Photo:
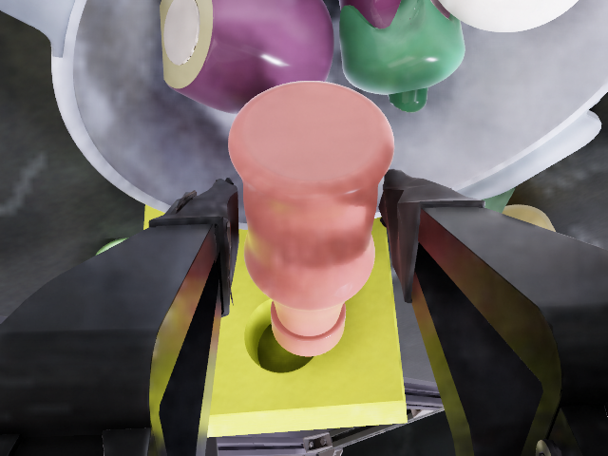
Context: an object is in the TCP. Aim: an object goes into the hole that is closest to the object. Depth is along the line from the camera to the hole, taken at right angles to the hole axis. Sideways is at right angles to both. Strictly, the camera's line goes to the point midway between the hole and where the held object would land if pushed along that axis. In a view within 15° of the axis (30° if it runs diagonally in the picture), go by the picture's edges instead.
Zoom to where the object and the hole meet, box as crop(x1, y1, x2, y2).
crop(190, 136, 510, 456)
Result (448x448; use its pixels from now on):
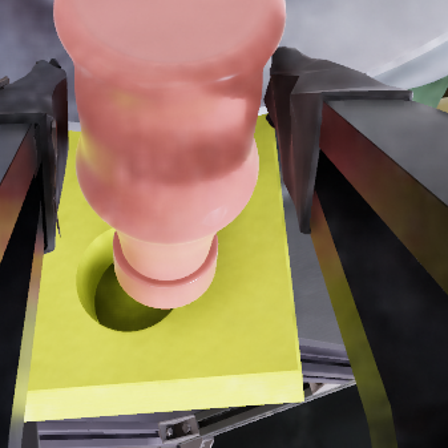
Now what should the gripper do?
Swing the object's back end 14 degrees left and 7 degrees to the near side, pivoting on its leading end. Move the object 7.3 mm left and 4.2 mm to the far side. Then guide it straight in.
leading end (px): [165, 265]
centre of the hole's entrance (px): [130, 276]
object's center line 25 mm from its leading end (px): [166, 196]
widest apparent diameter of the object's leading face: 101 px
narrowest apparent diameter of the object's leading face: 89 px
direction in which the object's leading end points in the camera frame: [0.00, 0.61, 0.79]
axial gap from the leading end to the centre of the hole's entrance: 7.0 mm
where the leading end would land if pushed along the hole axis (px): [170, 275]
